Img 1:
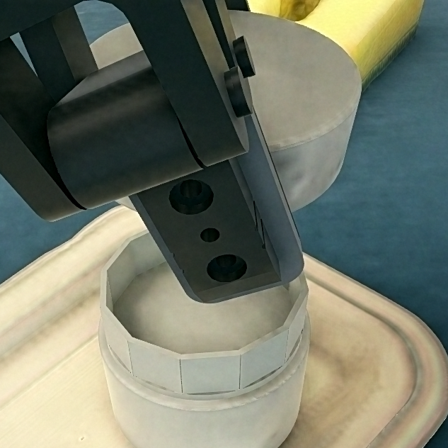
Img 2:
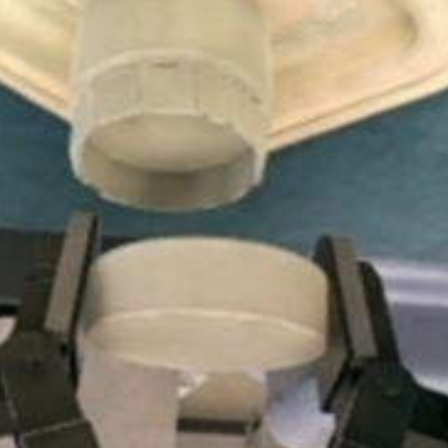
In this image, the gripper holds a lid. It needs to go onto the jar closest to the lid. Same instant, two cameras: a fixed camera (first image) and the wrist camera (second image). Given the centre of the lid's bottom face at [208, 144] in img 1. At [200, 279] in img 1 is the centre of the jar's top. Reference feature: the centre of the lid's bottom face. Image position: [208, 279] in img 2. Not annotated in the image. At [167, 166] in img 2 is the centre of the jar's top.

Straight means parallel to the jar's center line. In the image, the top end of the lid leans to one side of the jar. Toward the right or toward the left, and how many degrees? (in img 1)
Toward the right, 4.6°
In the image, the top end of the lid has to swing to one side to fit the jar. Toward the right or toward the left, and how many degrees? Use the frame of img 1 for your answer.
Toward the left, 4.6°
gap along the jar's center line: 28 mm
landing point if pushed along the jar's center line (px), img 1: [210, 247]
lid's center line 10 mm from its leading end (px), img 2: [206, 321]
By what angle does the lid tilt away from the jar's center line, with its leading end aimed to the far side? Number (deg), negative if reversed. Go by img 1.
+0.5
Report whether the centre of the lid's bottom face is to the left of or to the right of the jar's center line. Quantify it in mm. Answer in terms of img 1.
2 mm right
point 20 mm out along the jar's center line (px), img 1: [198, 208]
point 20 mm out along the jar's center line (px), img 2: [163, 240]
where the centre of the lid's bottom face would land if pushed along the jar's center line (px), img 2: [211, 175]
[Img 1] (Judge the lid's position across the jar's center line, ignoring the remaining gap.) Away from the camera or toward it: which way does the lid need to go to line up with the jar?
toward
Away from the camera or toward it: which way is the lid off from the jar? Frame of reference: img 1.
away
